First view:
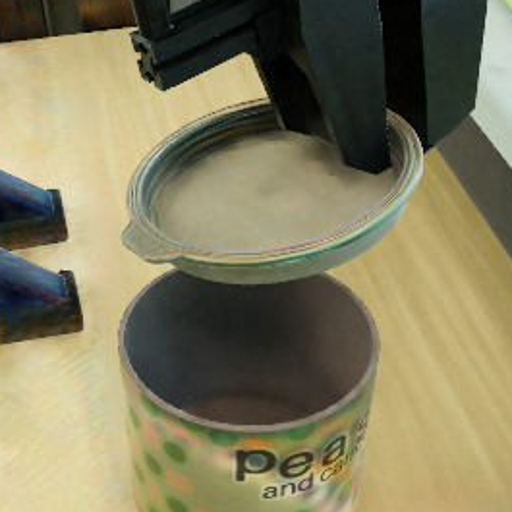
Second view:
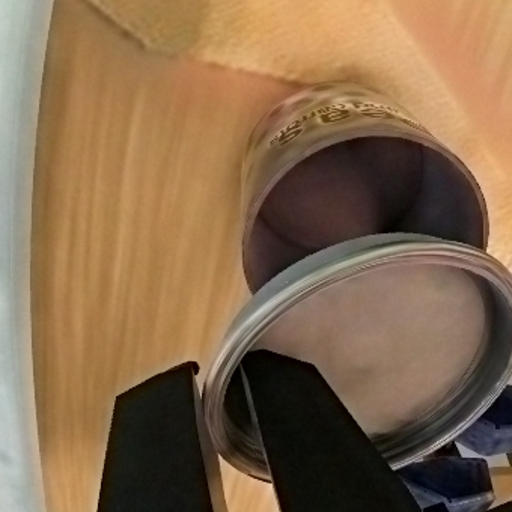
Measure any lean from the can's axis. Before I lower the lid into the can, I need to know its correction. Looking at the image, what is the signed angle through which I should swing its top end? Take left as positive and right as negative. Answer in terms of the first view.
-11°
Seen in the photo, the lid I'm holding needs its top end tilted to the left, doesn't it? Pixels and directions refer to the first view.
No
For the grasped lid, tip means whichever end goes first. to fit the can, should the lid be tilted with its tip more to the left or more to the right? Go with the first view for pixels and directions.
left
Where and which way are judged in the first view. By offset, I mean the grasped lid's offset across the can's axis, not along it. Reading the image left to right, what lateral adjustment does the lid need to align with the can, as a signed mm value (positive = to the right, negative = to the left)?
-5.3 mm
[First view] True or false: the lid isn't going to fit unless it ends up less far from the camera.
True
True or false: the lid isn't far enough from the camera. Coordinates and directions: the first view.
False
